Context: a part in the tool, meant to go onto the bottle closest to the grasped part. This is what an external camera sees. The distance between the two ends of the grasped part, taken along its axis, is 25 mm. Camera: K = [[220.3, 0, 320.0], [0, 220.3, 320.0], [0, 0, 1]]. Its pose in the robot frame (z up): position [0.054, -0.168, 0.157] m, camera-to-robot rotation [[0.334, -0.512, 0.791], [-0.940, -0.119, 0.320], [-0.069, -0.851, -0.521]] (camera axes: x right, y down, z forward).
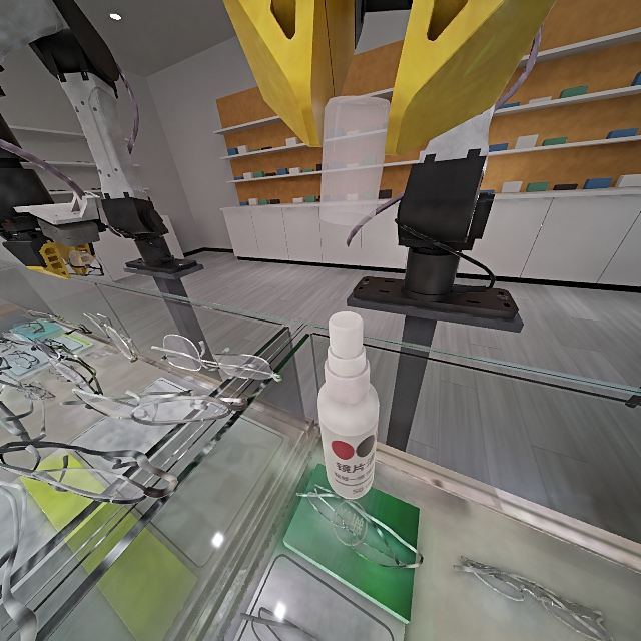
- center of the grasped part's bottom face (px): [346, 218]
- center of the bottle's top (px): [345, 319]
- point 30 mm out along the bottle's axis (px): [344, 232]
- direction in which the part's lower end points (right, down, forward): [-0.04, 0.79, 0.61]
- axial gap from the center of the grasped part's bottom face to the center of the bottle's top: 33.4 mm
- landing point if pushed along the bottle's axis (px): [347, 314]
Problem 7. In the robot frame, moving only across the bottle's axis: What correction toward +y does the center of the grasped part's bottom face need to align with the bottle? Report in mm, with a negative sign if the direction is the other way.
-0.3
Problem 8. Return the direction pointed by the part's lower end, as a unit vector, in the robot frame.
[0.07, 0.14, -0.99]
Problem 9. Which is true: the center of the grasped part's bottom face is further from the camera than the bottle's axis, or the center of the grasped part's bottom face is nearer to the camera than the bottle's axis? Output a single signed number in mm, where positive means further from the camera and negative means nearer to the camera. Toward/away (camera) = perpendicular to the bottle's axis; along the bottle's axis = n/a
3.6
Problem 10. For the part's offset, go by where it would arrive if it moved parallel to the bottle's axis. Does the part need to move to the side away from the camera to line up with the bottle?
No
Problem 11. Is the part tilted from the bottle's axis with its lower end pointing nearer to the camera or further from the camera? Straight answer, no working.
further
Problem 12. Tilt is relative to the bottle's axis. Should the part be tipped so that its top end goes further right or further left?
left
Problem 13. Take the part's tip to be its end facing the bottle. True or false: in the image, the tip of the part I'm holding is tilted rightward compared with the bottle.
False
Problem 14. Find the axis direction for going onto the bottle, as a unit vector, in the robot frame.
[0.00, 0.00, -1.00]
